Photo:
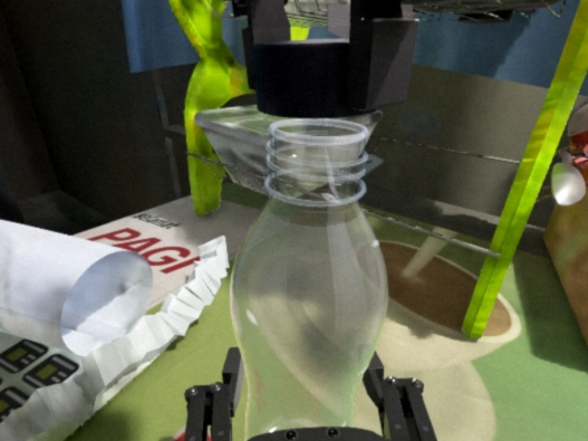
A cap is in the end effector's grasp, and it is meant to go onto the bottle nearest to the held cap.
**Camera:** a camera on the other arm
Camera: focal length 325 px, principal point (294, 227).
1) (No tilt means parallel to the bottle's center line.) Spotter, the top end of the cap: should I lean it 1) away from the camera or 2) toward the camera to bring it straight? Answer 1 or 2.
1
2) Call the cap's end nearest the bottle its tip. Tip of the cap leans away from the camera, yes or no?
Yes
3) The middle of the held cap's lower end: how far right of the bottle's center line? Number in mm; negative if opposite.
0
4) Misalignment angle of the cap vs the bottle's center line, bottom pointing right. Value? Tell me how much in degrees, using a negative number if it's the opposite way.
3
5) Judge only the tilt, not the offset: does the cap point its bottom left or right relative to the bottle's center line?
Right
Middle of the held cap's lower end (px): (319, 105)
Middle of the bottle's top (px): (318, 125)
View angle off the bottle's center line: 80°
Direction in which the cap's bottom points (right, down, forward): [0.03, 0.86, 0.51]
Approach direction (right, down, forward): [-0.02, 0.89, 0.46]
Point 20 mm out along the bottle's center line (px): (321, 58)
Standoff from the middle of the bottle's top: 7 mm
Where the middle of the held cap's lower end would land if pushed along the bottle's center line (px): (318, 126)
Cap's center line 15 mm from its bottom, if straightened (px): (322, 52)
